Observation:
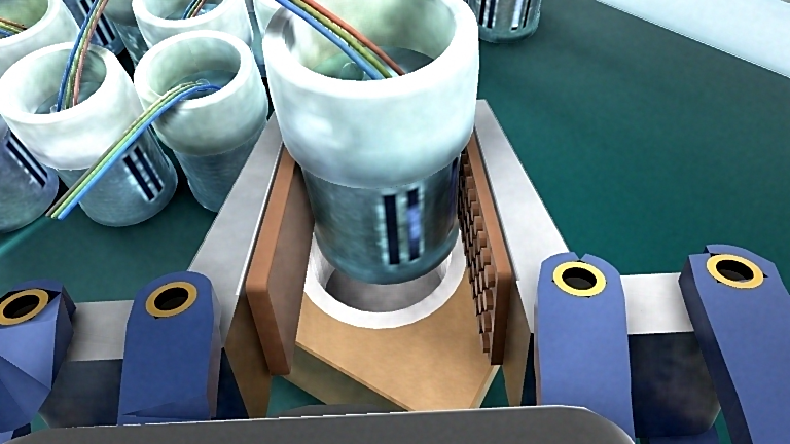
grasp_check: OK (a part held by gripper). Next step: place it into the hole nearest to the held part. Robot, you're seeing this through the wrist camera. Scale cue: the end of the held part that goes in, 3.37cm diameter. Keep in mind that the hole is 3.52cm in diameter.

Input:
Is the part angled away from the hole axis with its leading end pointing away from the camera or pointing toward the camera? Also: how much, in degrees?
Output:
4 degrees toward
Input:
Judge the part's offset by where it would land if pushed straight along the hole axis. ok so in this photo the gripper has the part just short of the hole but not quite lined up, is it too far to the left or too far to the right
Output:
too far to the right
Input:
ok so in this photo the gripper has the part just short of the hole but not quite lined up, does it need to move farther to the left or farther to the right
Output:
farther to the left
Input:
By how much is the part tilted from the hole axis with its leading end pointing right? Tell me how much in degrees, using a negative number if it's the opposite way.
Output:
1
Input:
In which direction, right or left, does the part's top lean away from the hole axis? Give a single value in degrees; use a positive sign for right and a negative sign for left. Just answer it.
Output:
-1
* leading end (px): (387, 224)
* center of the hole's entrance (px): (380, 247)
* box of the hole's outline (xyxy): [310, 191, 451, 312]
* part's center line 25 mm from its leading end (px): (380, 147)
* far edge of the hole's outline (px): (377, 191)
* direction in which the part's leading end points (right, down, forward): [0.04, 0.62, 0.79]
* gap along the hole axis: 10 mm
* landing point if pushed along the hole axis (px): (388, 246)
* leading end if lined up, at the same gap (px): (379, 226)
